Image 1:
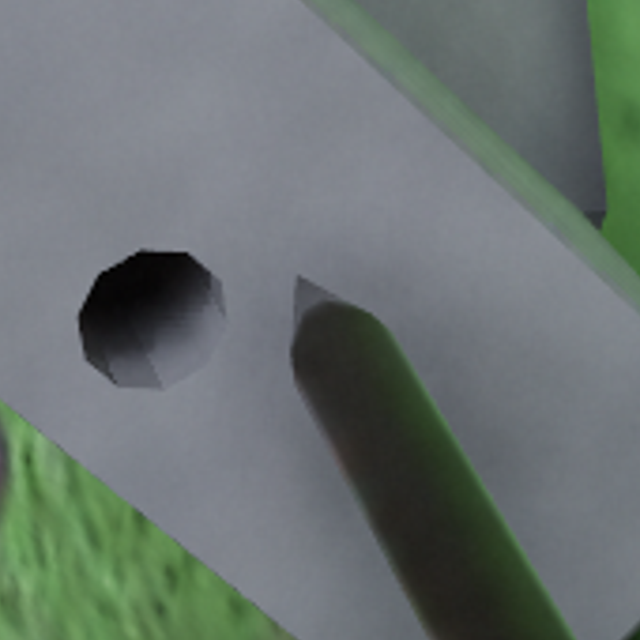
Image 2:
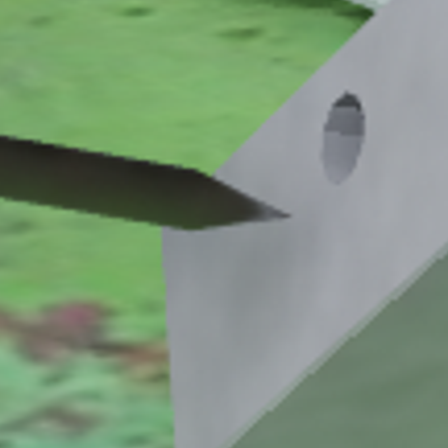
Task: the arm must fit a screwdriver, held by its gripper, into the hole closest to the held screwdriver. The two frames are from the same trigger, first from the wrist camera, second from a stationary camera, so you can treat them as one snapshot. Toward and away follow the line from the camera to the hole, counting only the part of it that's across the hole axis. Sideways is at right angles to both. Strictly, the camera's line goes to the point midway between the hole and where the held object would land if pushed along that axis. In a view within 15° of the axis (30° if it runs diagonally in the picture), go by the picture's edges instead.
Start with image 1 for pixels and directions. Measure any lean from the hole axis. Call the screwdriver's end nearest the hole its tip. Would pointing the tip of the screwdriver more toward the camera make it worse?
Yes
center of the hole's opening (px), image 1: [153, 320]
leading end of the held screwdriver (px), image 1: [296, 274]
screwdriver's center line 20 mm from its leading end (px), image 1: [396, 452]
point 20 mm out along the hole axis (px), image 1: [228, 467]
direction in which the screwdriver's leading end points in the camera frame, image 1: [-0.24, -0.44, 0.87]
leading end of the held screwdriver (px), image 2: [293, 217]
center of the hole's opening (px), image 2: [342, 138]
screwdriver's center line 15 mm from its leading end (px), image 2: [143, 191]
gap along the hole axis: 0.5 cm
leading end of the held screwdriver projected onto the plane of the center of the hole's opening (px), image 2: [337, 225]
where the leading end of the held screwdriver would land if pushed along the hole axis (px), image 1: [277, 244]
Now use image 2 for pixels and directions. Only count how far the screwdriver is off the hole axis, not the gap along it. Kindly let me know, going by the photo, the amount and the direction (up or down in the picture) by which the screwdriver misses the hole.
Down, 8 mm
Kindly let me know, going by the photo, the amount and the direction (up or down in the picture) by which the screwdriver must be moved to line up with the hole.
Up, 8 mm
